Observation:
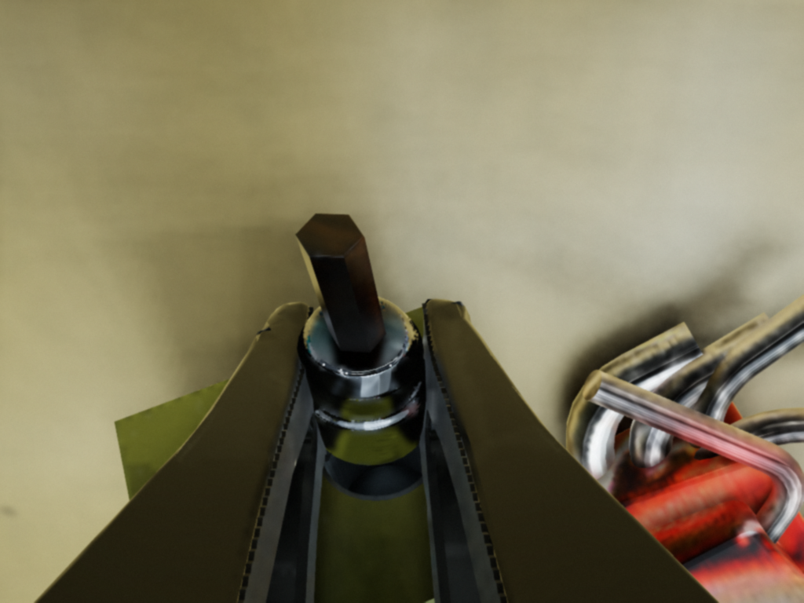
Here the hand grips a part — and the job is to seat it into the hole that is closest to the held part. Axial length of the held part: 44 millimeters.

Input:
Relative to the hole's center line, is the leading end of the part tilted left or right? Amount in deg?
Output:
2° left

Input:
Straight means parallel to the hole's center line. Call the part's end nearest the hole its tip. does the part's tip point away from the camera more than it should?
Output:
yes

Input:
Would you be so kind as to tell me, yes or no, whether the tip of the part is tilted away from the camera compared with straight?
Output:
Yes

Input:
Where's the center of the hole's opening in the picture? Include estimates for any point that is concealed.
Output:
(375, 444)

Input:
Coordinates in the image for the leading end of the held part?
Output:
(368, 415)

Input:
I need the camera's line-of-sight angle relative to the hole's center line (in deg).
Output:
24

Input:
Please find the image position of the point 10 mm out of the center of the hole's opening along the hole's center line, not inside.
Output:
(367, 415)

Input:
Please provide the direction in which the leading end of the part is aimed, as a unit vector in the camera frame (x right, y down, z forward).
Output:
[0.03, 0.49, 0.87]

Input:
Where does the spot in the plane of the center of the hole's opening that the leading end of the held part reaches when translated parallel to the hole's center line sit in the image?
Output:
(377, 444)
